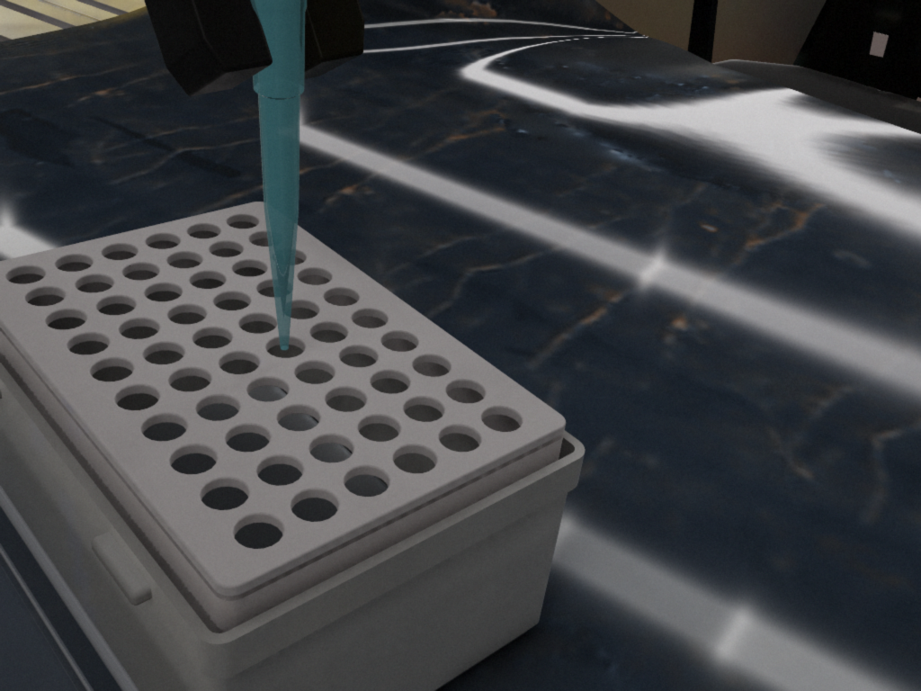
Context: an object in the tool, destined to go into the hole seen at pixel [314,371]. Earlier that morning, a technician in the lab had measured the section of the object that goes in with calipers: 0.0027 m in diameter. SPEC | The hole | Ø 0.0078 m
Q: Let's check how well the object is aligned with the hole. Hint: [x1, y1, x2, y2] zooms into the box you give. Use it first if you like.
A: [190, 220, 430, 460]
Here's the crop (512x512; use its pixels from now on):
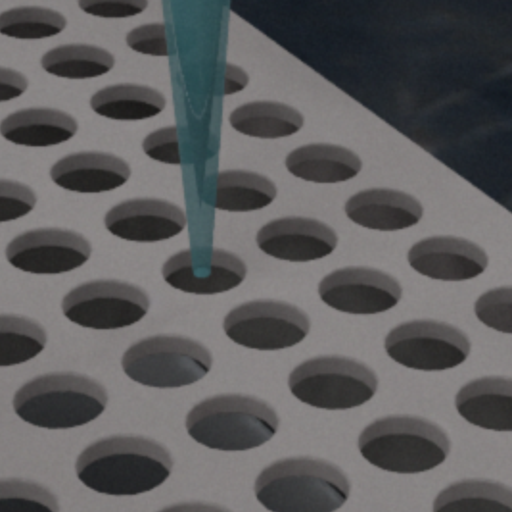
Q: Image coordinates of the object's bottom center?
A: (201, 272)
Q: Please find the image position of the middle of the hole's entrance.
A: (266, 324)
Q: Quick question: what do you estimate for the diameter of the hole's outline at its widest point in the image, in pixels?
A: 84 px
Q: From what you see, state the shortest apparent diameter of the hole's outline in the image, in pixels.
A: 48 px
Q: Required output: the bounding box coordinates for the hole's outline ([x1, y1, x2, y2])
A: [223, 300, 308, 348]
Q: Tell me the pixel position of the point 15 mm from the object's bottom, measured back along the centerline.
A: (199, 135)
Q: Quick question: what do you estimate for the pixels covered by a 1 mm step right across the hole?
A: 11.0
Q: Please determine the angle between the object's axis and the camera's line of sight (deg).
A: 54 degrees
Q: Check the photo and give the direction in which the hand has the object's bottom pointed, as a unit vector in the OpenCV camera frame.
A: [-0.09, 0.81, 0.58]
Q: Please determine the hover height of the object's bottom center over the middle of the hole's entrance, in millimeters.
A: 3 mm
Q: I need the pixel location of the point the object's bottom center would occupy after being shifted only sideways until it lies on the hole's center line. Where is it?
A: (267, 301)
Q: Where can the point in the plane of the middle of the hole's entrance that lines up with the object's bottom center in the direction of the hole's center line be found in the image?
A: (201, 295)
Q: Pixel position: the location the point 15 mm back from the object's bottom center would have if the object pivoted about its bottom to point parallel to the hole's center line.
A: (203, 131)
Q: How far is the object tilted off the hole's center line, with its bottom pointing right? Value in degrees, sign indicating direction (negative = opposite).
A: 1
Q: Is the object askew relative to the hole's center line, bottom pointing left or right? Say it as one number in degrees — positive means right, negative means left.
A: 1
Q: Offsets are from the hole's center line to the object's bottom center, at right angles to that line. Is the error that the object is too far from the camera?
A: Yes
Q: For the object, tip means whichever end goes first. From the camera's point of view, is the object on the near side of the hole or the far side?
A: The far side.
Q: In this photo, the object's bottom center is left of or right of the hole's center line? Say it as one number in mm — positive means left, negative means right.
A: 6
